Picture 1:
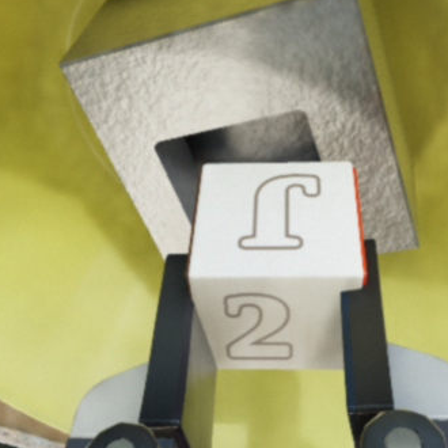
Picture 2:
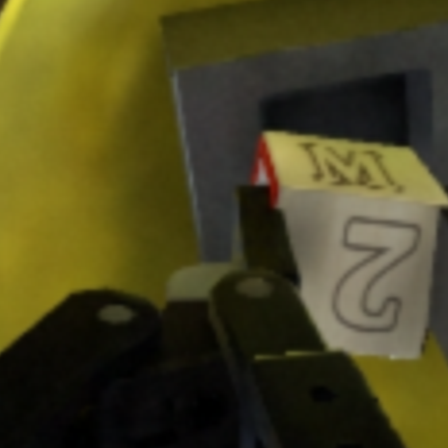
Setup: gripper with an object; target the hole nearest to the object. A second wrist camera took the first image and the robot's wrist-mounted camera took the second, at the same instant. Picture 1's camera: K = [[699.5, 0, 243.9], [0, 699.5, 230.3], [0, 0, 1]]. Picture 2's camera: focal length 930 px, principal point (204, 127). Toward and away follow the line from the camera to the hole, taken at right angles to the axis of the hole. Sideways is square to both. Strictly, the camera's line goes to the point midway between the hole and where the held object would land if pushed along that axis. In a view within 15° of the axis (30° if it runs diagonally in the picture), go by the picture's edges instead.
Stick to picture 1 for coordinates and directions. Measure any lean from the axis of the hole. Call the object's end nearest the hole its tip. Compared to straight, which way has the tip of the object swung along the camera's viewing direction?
Toward the camera
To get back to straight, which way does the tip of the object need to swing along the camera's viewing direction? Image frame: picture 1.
Away from the camera
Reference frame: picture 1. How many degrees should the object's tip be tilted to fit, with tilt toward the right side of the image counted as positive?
6°
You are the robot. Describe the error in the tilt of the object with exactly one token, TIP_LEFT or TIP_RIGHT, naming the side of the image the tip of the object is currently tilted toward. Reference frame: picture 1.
TIP_LEFT
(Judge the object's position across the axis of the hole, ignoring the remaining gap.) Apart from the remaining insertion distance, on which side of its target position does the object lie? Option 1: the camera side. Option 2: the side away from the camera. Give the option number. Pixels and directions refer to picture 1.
1
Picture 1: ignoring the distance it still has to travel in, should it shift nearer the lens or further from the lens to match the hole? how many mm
further from the lens, 6.5 mm
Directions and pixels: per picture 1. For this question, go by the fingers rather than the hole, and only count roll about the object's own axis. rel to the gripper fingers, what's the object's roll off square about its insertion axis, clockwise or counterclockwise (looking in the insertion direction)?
clockwise
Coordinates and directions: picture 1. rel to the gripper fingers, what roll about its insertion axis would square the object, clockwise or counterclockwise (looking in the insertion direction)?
counterclockwise
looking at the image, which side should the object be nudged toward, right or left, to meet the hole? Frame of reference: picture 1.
left
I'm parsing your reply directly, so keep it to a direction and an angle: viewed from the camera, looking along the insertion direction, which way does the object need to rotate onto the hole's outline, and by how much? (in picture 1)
counterclockwise 16°
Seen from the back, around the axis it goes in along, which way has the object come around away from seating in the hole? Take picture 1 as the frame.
Clockwise
